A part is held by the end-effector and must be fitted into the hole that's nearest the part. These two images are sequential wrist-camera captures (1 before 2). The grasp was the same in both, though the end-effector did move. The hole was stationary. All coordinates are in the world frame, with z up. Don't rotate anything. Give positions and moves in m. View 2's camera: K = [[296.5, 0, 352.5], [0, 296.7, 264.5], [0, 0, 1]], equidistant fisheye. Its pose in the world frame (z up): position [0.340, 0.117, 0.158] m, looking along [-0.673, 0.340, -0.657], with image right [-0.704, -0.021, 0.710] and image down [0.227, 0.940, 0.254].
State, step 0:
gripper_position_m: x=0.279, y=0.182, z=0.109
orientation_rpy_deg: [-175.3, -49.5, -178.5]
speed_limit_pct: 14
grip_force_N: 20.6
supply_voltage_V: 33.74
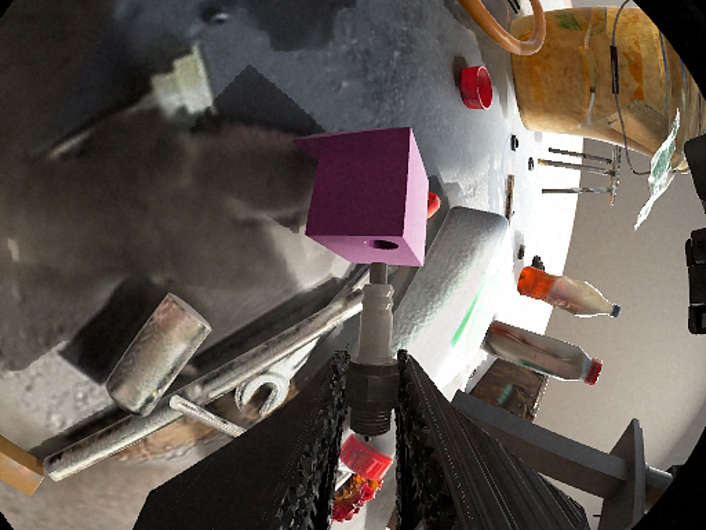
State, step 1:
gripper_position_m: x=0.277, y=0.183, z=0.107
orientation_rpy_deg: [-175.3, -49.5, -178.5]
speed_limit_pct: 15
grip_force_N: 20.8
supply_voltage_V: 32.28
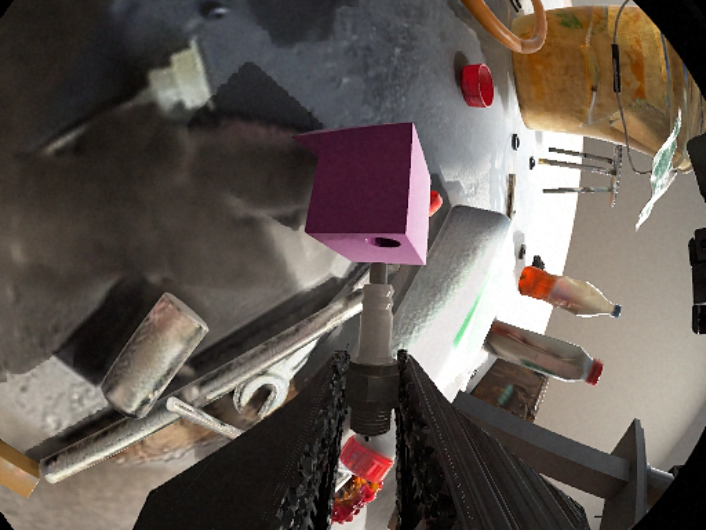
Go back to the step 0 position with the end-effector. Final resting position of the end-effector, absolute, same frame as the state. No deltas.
x=0.279, y=0.182, z=0.109
